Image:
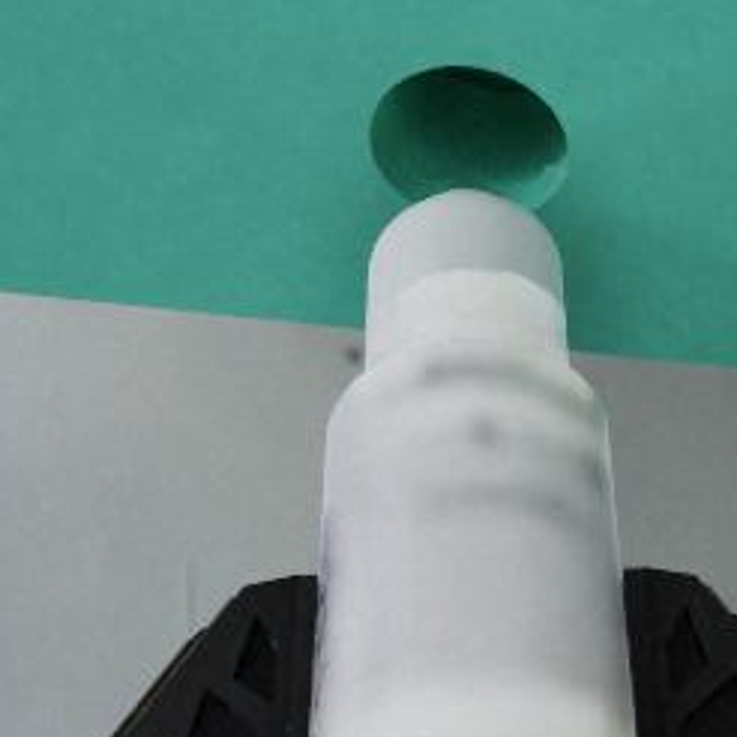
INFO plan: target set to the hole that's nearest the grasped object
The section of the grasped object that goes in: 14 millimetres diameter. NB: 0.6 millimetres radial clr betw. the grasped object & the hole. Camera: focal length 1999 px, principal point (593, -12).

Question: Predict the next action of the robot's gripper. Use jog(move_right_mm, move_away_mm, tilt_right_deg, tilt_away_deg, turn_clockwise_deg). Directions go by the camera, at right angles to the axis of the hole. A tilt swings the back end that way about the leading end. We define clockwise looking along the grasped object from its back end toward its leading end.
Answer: jog(-1.0, -4.4, -10, 1, 0)

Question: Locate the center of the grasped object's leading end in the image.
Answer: (464, 218)

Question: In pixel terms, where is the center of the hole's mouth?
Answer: (468, 146)

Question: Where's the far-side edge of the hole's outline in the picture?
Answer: (450, 219)

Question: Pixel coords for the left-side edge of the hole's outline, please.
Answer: (370, 122)

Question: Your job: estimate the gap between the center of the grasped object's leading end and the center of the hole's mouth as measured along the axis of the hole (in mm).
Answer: 3.0 mm

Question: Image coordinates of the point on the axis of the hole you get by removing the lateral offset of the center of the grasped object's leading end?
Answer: (462, 172)

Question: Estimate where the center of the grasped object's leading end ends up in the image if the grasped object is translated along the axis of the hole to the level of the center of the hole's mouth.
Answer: (470, 192)
